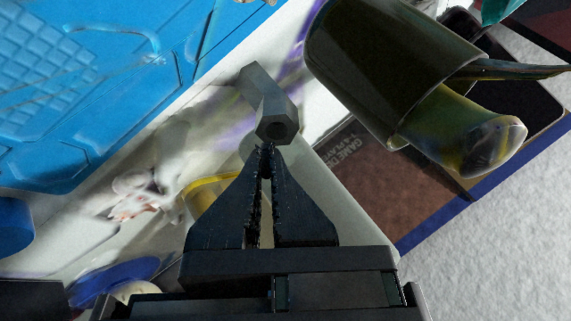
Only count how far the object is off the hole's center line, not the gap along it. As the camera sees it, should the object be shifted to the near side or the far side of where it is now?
the near side
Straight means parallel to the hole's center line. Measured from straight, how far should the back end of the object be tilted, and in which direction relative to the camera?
10.3°, away from the camera
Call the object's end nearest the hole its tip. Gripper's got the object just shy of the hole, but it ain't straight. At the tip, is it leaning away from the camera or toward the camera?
Away
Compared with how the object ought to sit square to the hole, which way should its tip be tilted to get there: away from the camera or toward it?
Toward it
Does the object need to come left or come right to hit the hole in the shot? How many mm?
Right, 6 mm
